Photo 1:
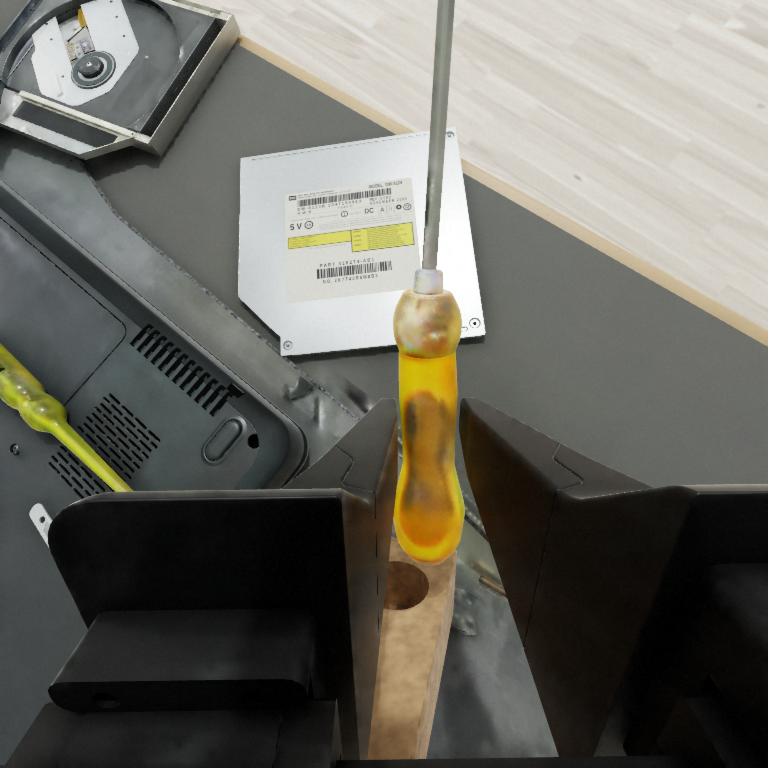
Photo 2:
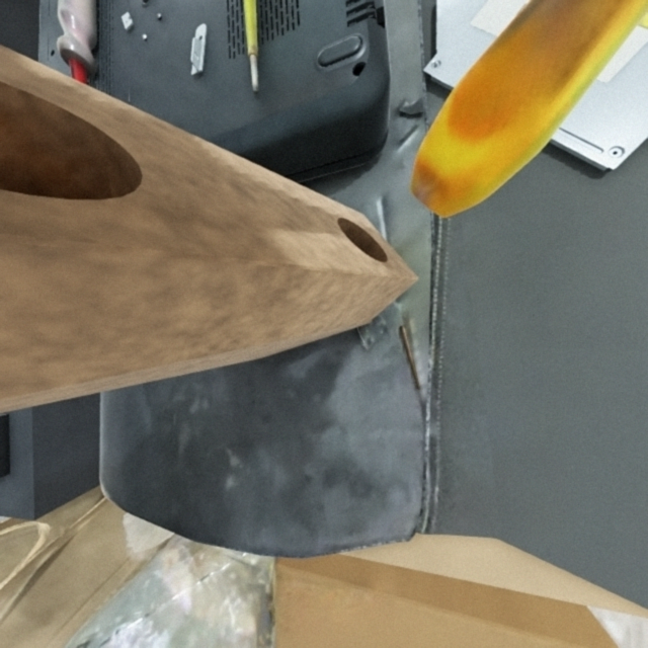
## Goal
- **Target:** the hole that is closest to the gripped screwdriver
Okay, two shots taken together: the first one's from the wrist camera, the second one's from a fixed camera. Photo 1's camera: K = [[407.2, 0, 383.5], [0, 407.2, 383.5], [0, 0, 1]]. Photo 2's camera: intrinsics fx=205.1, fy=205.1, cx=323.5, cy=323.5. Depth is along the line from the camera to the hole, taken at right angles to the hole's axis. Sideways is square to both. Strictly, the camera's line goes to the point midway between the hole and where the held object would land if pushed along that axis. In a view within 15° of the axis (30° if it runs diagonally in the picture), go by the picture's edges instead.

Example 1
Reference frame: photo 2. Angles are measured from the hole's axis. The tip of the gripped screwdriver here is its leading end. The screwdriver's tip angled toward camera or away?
away
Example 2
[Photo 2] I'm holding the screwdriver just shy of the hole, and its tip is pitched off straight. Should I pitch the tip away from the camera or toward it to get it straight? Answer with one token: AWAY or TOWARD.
TOWARD
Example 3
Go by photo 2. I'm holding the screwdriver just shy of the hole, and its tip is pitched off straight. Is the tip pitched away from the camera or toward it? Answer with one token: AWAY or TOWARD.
AWAY
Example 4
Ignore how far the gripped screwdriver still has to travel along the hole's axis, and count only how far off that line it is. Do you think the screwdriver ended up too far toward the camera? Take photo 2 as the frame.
Yes
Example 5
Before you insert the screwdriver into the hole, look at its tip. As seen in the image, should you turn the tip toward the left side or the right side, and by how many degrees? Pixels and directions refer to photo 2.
The left side, 3 degrees
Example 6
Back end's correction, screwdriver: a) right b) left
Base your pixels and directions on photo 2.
a
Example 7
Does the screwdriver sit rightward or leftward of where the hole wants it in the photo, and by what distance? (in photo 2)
Rightward, 8 mm
